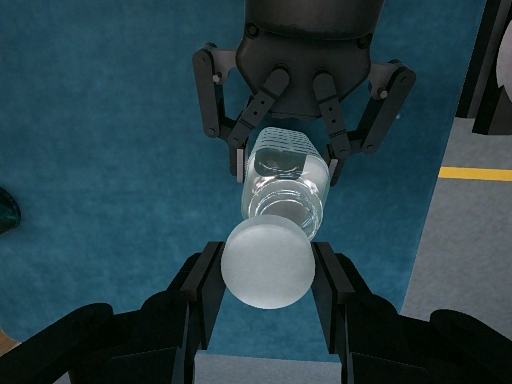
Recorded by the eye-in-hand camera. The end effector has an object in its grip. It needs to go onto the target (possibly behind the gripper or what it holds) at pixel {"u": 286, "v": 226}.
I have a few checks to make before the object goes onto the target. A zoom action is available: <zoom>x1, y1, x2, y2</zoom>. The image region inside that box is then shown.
<zoom>160, 100, 350, 290</zoom>
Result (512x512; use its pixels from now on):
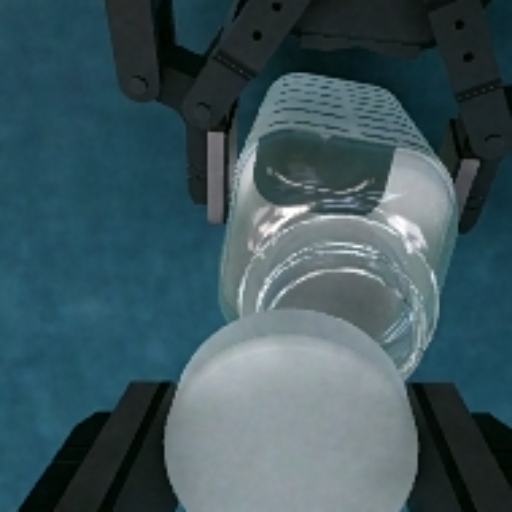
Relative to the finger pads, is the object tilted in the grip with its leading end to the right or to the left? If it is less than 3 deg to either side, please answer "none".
none
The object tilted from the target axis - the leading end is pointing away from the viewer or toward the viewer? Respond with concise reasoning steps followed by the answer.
Leading end at (290, 418)
10 mm back along its center line: (289, 451)
If it were straight, that would be at (289, 459)
The difference has a component of 6.8 px toward the viewer
At about 5.34 px/mm, that's 6.8 / 5.34 = 1.3 mm
Its back end leans asin(1.3 / 10) = 7° that way, so its leading end points away from the viewer
=> away
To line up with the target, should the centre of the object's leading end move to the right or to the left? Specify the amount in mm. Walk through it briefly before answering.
Leading end at (290, 418), target at (339, 340)
Gap along the axis ≈ 26.0 mm
Pushed straight on, it lands at (294, 340)
Its miss has a component of 45.6 px to the left
Scale that way ≈ 4.96 px/mm
Offset = 45.6 / 4.96 = 9.2 mm
=> right, 9.2 mm
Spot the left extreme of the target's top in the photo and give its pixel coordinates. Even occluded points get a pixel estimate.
(259, 341)
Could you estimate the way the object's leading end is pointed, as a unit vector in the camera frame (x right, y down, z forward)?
[0.06, -0.25, 0.97]
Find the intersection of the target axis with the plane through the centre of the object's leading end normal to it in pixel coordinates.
(346, 419)
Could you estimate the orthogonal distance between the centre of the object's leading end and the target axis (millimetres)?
9.2 mm
